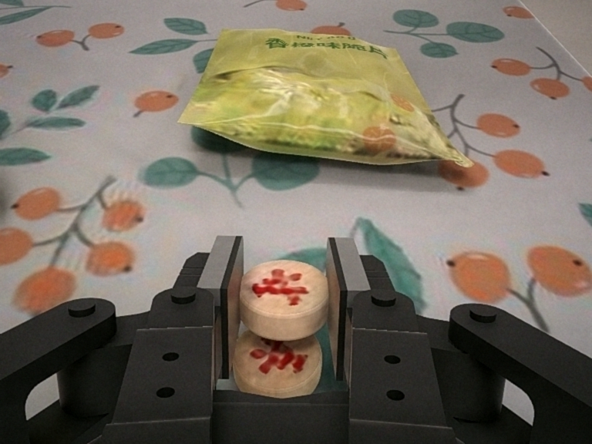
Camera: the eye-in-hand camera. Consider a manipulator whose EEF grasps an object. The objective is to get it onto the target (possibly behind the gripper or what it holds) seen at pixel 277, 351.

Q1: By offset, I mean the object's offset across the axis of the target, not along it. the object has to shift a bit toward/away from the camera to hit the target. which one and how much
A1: toward, 6 mm
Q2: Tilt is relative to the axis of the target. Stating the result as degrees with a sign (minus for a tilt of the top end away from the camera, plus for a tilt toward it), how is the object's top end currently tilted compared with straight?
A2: -9°
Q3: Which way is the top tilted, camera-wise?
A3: Away from the camera.
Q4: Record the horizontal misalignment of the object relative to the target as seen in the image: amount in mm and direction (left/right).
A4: 2 mm right
